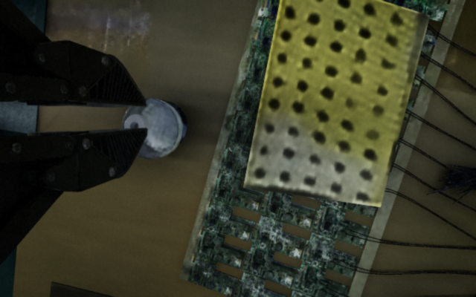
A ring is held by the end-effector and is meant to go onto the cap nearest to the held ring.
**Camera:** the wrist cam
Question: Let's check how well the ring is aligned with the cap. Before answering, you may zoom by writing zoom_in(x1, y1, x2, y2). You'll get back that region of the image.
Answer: zoom_in(90, 50, 240, 200)
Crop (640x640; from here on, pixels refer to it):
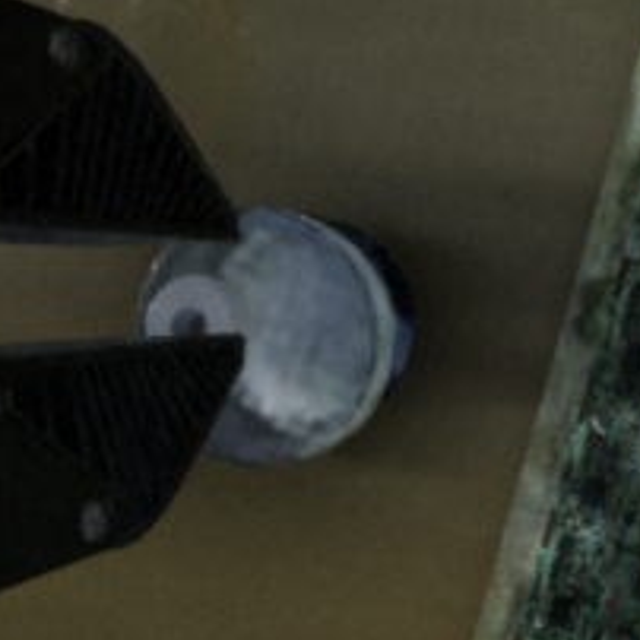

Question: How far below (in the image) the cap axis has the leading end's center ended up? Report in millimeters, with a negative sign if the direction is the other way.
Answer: -1

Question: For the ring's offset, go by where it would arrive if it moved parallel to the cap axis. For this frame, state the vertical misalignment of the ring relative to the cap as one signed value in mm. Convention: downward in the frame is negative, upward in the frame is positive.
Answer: +1 mm

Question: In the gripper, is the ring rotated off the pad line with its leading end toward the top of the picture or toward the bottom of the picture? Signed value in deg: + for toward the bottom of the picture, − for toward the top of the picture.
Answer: 7

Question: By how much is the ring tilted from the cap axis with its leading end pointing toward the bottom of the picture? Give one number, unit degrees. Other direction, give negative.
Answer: 5

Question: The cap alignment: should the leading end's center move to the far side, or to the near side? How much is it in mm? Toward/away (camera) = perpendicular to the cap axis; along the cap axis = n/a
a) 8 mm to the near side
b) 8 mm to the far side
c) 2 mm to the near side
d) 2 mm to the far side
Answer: b

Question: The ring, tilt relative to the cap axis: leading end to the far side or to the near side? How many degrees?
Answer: near side, 3°

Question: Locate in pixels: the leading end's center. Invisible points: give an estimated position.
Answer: [206, 330]

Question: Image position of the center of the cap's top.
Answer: [252, 338]

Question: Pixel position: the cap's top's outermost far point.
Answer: [130, 336]

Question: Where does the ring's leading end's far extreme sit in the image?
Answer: [159, 329]

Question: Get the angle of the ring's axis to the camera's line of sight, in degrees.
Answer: 30°

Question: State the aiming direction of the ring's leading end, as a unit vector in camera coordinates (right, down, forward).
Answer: [0.20, 0.03, 0.98]

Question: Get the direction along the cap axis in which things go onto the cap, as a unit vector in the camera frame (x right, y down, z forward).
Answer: [0.16, -0.06, 0.99]

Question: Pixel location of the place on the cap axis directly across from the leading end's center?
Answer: [160, 337]

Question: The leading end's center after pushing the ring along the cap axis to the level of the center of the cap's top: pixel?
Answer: [292, 332]

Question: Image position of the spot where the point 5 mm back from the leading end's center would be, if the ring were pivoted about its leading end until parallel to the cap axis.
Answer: [190, 330]
